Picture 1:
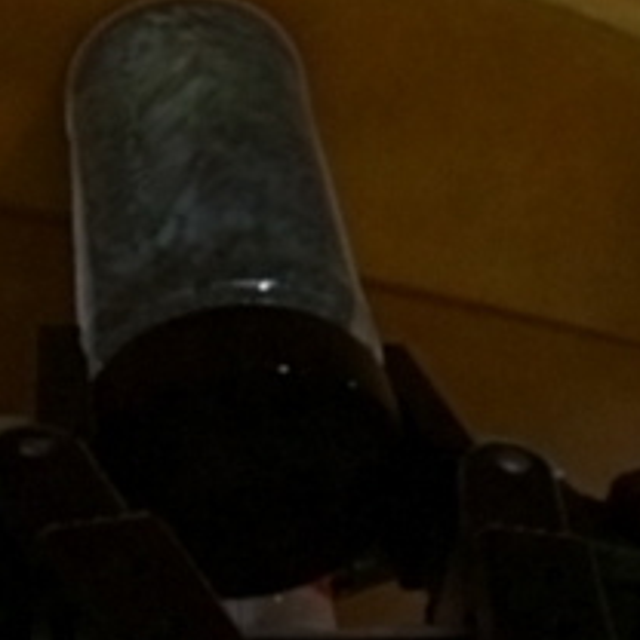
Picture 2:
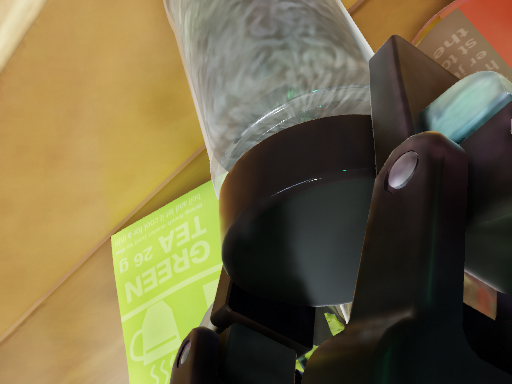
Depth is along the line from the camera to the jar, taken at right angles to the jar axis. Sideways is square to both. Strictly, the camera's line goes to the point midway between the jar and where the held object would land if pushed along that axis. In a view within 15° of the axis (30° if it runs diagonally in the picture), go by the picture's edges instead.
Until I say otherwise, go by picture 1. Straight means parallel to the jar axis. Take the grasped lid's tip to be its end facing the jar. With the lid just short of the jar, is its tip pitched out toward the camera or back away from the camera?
Back away from the camera
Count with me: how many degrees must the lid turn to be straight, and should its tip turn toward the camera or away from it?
11 degrees, toward the camera.
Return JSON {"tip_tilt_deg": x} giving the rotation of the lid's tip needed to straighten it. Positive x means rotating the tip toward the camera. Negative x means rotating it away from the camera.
{"tip_tilt_deg": 11}
